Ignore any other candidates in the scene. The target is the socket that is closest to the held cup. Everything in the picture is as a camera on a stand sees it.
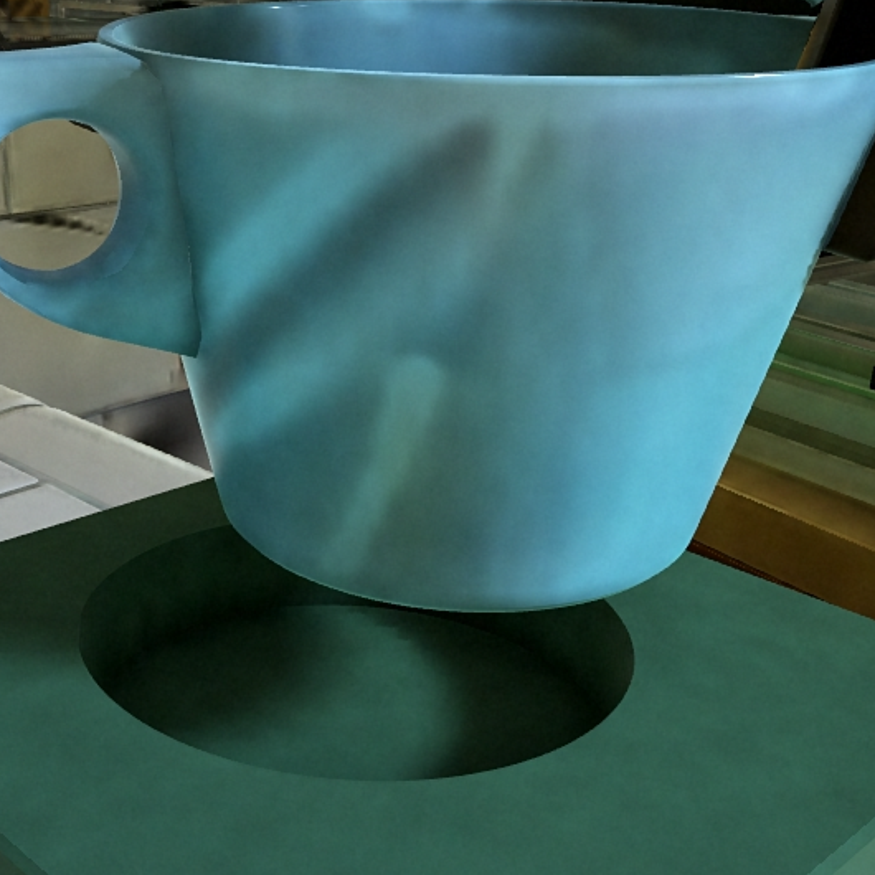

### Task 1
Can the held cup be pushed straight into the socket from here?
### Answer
No. Tilt the held cup's upper end 2° away from the viewer, pivoting on its bottom. Shift the held cup 13.0 mm to the left and 9.8 mm toward the viewer. Then guide it straight in.
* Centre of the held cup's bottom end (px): (452, 504)
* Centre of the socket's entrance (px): (353, 622)
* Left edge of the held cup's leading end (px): (224, 491)
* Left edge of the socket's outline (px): (85, 602)
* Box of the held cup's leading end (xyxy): [223, 420, 691, 618]
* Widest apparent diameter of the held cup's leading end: 470 px
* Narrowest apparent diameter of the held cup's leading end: 195 px
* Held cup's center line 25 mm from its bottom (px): (463, 338)
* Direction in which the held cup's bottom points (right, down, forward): [-0.01, 0.92, 0.39]
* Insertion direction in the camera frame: [-0.02, 0.93, 0.35]
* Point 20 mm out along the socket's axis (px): (359, 492)
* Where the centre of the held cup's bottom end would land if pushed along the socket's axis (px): (445, 598)
